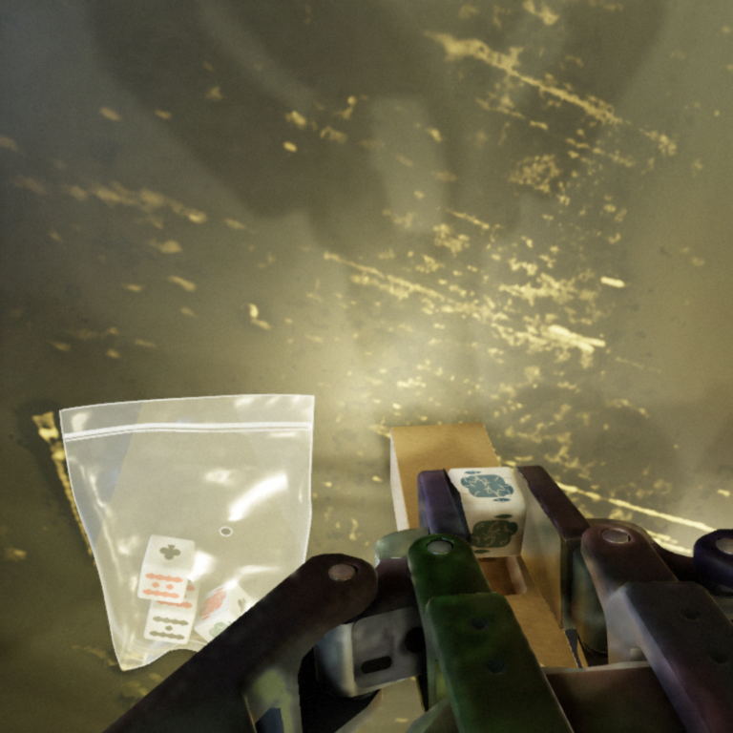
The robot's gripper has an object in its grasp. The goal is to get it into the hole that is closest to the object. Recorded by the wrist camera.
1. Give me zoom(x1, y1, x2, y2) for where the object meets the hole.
zoom(380, 450, 580, 650)
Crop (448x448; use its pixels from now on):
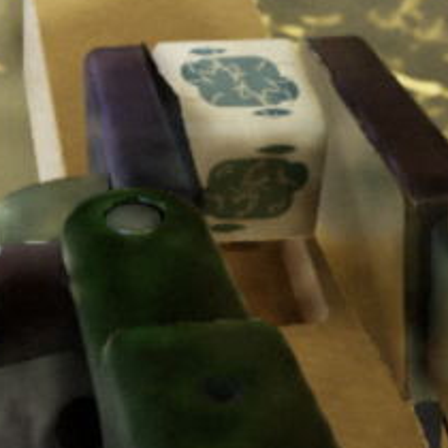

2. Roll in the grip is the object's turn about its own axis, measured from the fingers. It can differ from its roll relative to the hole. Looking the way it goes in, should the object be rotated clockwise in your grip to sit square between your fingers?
Yes

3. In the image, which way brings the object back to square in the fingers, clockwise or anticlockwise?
clockwise

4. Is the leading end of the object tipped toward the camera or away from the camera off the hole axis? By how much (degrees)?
Toward, 1.5 degrees

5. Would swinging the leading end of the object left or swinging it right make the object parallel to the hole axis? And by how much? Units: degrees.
Right, 1.7 degrees

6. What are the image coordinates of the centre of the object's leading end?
[227, 194]

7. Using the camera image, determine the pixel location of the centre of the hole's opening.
[219, 258]

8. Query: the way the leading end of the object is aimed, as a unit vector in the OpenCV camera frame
[-0.02, 0.88, 0.47]

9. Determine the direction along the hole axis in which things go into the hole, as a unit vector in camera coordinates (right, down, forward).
[0.02, 0.87, 0.49]

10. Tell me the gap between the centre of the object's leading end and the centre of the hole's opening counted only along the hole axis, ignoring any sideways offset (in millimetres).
7.8 mm

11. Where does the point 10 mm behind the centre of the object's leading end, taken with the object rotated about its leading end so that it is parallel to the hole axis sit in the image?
[233, 124]

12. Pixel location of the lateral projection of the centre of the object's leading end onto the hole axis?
[223, 206]

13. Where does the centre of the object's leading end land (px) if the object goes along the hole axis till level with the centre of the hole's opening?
[222, 245]
